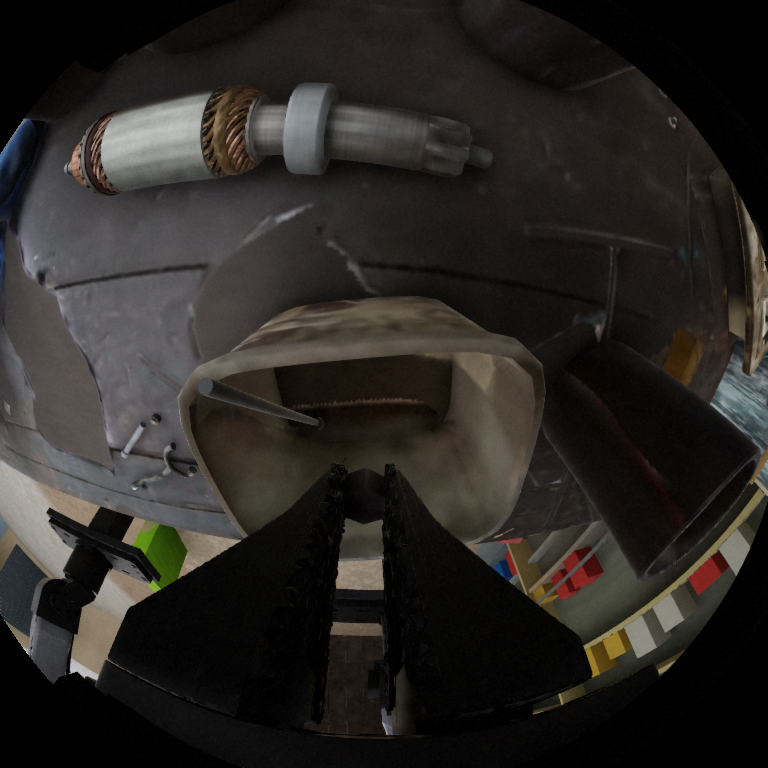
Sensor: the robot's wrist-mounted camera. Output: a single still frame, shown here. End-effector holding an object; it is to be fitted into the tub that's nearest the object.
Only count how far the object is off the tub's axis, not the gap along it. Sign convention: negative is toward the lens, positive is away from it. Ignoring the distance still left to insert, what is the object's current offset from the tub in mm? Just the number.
-1.0
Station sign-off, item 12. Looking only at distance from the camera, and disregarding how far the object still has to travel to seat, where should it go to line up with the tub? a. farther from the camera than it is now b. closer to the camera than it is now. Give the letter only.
a
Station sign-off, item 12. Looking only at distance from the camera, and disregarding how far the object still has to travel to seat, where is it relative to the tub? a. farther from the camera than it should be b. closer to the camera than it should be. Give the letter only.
b
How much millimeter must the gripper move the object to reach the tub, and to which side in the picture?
0.9 mm to the right
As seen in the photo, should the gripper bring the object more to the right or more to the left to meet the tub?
It should bring it more to the right.
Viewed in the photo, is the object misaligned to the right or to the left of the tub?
Left
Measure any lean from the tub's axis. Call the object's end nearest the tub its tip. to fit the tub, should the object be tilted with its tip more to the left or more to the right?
left
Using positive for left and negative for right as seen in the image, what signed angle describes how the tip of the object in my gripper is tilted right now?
-4°
